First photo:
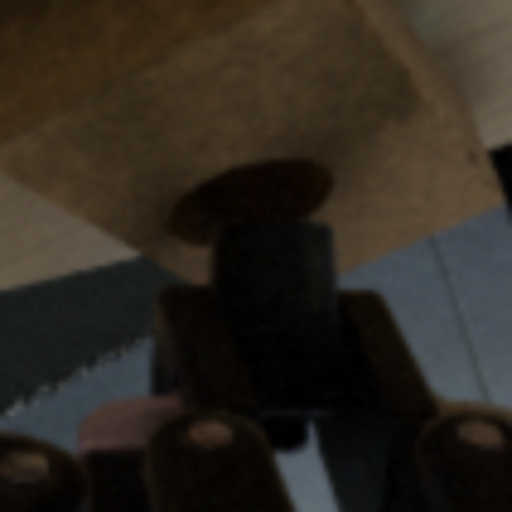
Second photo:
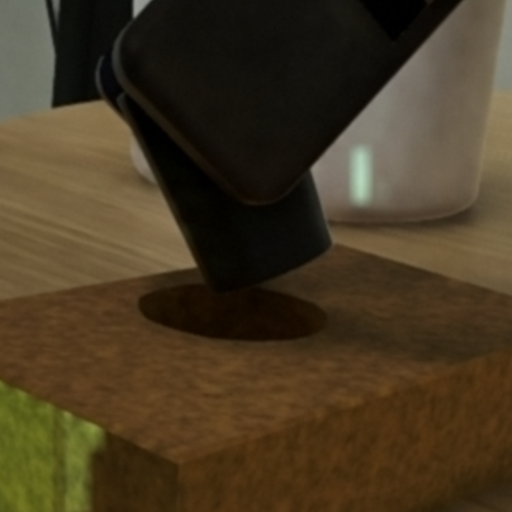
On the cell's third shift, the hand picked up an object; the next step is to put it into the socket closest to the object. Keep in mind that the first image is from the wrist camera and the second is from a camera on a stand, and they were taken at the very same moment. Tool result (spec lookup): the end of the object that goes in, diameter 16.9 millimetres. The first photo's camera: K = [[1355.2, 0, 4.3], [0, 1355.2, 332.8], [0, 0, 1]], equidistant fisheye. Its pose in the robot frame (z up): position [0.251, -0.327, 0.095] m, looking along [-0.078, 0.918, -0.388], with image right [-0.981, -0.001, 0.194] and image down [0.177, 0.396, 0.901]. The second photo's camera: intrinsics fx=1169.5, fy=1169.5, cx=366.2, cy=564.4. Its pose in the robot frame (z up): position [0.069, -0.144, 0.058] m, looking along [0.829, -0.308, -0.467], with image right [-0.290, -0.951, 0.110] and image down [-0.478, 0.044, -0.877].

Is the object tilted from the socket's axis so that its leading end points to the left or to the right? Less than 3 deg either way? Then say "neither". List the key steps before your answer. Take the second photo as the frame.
Leading end at (272, 269)
10 mm back along its center line: (239, 185)
If it were straight, that would be at (278, 181)
The difference has a component of 39.2 px to the left
At about 8.86 px/mm, that's 39.2 / 8.86 = 4.4 mm
Its back end leans asin(4.4 / 10) = 26° that way, so its leading end points to the right
So: Right

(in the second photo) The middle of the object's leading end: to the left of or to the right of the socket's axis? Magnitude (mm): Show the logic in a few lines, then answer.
Leading end at (272, 269), socket at (234, 310)
Gap along the axis ≈ 5.3 mm
Pushed straight in, it lands at (269, 313)
Its miss has a component of 34.4 px to the right
Scale that way ≈ 8.45 px/mm
Offset = 34.4 / 8.45 = 4.1 mm
So: Right, 4.1 mm

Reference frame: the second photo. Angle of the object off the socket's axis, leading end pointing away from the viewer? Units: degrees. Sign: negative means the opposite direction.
-6

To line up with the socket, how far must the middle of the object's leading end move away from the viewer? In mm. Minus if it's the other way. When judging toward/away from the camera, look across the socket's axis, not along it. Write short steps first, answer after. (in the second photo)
The second photo: leading end at (272, 269), socket at (234, 310)
The first photo: leading end at (272, 224), socket at (250, 204)
Let g be the gap along the axis, d the offset away from the second photo's camera, and s the offset to the right in the second photo
s ≈ 4.1 mm
In the second photo it looks 5.1 mm out along the axis: 0.96 g + 0.28 d = 5.1
In the first photo it looks 1.9 mm across the axis (right is positive): -0.86 d + 0.51 s = 1.9
Solving: g = 5.2 mm, d = 0.2 mm
So: -0.2

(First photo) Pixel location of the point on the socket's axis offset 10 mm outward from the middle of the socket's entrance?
(271, 272)

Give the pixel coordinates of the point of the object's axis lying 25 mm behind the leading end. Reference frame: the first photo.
(269, 422)

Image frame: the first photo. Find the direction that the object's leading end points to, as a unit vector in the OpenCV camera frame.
[0.01, -1.00, -0.02]

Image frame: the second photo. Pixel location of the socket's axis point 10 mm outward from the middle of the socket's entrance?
(239, 225)

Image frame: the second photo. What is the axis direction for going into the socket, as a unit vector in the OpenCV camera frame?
[-0.11, 0.88, 0.47]

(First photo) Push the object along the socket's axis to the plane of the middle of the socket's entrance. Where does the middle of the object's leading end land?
(261, 188)

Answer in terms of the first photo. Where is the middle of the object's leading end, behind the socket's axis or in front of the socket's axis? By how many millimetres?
In front, 3.6 mm

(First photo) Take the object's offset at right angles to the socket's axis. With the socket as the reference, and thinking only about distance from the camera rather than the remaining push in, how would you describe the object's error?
Closer to the camera than the target

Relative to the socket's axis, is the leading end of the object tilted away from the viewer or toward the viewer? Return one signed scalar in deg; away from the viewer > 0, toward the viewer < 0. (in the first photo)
-20

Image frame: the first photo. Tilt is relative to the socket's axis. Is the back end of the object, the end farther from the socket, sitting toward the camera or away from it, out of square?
Away from it
